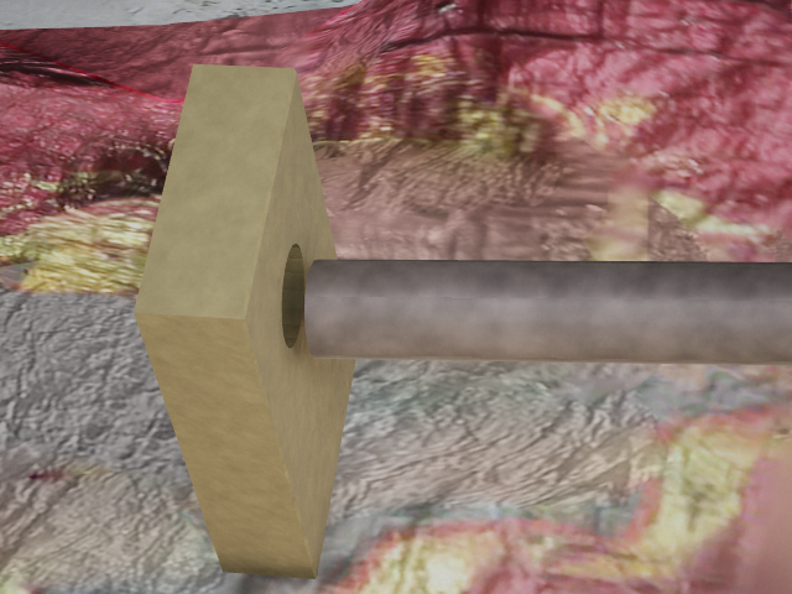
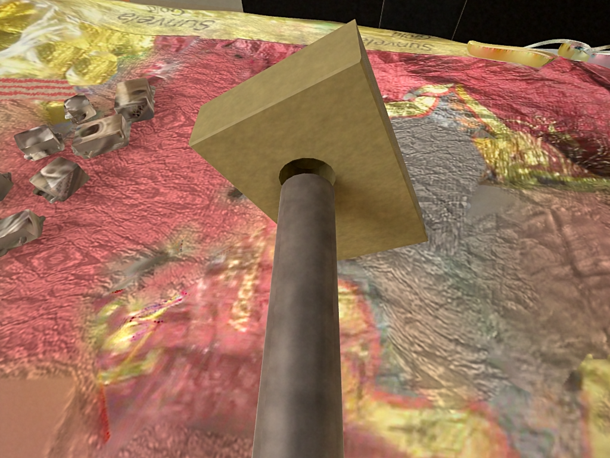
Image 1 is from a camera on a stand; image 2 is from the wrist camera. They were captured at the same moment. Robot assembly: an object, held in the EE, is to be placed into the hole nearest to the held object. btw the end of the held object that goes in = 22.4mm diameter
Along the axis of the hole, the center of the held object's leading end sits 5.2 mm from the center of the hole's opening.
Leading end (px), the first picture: (316, 308)
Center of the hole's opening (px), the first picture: (293, 295)
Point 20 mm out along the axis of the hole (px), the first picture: (380, 300)
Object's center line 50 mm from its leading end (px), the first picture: (537, 311)
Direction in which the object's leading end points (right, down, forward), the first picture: [-0.98, -0.01, 0.21]
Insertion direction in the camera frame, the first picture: [-0.98, -0.06, 0.17]
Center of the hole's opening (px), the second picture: (307, 178)
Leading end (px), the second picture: (307, 193)
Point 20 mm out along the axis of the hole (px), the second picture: (306, 218)
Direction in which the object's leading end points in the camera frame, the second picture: [0.03, -0.81, 0.59]
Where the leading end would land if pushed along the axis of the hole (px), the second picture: (307, 183)
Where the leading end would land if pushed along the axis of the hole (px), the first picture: (294, 307)
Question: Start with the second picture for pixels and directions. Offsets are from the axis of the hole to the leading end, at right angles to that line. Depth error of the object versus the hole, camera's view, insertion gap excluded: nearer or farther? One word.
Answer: farther
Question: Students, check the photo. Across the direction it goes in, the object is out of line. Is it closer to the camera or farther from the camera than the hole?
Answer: Farther
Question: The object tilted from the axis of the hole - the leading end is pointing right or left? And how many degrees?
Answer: Right, 1°
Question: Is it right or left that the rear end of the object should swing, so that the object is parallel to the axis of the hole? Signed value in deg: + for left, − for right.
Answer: -1
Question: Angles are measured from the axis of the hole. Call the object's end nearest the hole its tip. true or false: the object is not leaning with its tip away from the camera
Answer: false
